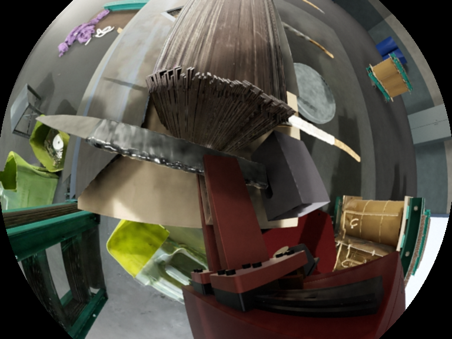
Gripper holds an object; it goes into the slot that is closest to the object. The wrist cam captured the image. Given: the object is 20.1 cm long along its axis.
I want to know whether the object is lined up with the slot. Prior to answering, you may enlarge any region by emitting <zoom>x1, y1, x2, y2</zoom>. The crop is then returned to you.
<zoom>150, 60, 300, 210</zoom>
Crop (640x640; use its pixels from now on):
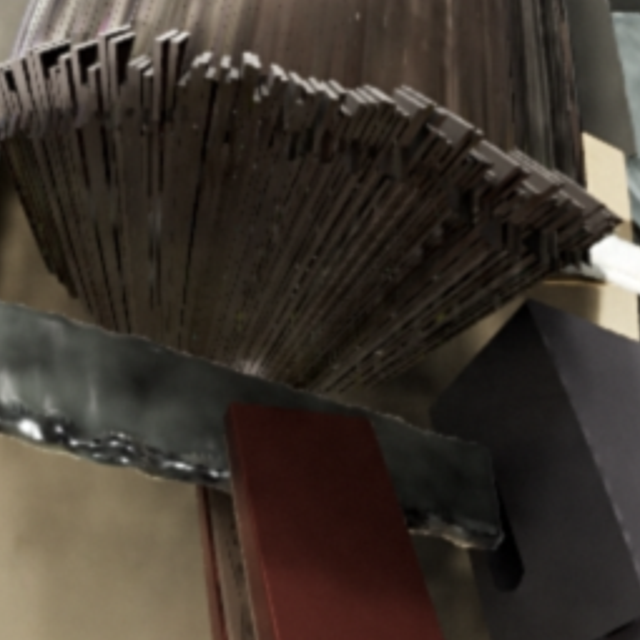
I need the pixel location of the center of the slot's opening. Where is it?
(495, 534)
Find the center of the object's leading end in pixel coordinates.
(491, 498)
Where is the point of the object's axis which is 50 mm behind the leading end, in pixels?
(232, 426)
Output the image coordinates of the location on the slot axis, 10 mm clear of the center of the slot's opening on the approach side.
(454, 531)
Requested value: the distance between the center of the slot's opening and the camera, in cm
13.0 cm
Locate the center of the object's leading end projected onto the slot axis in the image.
(480, 533)
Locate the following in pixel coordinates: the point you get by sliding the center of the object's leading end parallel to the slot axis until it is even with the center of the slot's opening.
(506, 500)
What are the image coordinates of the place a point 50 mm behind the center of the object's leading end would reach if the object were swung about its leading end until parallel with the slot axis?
(235, 467)
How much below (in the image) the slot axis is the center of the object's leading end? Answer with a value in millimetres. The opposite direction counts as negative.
-7
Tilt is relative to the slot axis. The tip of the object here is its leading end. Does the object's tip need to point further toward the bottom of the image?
No
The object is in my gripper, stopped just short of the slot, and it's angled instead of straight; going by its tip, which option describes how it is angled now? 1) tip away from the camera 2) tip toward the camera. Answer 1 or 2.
2
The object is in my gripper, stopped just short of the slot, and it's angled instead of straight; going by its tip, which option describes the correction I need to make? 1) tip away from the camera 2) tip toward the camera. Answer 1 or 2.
1
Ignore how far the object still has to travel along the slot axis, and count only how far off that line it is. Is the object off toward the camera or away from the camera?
toward the camera
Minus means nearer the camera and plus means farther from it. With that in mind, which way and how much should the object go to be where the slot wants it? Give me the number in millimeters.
+2 mm
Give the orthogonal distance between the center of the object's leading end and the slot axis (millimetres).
7 mm
